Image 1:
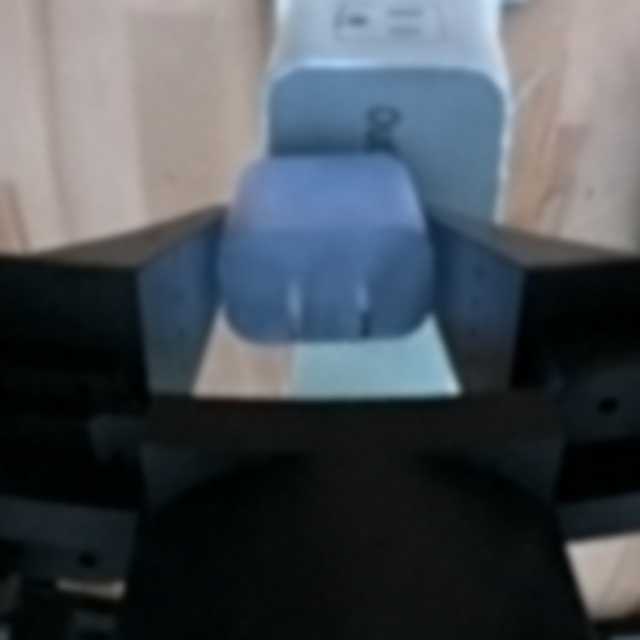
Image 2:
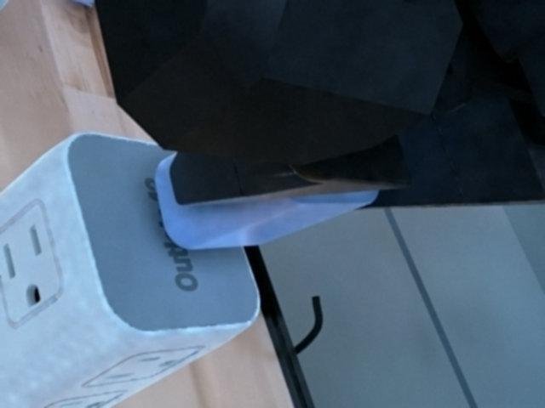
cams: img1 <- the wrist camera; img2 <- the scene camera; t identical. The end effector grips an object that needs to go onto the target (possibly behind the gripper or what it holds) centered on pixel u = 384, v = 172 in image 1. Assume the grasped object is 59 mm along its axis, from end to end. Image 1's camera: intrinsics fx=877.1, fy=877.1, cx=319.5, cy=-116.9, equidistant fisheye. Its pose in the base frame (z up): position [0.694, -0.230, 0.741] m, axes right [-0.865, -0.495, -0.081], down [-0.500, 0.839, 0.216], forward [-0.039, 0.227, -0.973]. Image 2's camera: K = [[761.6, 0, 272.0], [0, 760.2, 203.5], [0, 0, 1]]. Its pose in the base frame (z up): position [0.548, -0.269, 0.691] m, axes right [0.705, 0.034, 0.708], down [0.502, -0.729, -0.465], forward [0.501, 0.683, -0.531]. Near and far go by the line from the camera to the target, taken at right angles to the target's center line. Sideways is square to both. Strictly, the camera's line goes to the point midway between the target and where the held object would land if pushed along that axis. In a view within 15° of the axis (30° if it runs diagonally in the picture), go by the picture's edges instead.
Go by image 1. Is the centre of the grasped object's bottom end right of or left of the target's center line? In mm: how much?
Left, 14.1 mm
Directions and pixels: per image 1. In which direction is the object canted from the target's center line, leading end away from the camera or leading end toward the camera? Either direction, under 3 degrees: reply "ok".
Away
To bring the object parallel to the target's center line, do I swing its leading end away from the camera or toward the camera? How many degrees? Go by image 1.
Toward, 11 degrees
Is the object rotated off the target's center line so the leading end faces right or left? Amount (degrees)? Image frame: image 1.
Left, 5 degrees
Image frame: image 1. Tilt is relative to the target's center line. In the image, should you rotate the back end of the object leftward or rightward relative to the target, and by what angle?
Leftward, 5°
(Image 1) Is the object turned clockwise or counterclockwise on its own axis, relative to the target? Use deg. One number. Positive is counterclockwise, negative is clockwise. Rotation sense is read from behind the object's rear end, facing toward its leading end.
+2
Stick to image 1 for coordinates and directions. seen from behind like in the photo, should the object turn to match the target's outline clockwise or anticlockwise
clockwise
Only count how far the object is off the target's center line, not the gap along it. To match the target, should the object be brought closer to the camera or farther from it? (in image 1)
Closer
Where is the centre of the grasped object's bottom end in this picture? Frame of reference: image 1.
[322, 206]
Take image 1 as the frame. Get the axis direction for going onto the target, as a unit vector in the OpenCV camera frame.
[0.08, -0.22, 0.97]
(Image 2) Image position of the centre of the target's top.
[169, 230]
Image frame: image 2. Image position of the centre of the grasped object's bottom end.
[215, 202]
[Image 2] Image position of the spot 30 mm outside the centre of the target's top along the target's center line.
[243, 178]
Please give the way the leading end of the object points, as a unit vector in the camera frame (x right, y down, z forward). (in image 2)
[-0.69, 0.29, 0.66]
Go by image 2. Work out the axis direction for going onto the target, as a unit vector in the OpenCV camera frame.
[-0.71, 0.47, 0.53]
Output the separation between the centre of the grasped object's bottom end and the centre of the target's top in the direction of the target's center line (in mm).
7.1 mm
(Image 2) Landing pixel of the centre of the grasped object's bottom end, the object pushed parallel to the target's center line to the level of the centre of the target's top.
[199, 214]
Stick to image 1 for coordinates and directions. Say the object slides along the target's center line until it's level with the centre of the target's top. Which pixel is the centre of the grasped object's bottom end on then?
[325, 191]
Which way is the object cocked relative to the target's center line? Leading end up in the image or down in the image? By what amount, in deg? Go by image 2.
Up, 7 degrees
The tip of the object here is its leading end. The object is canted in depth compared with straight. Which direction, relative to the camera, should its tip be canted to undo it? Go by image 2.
Toward the camera
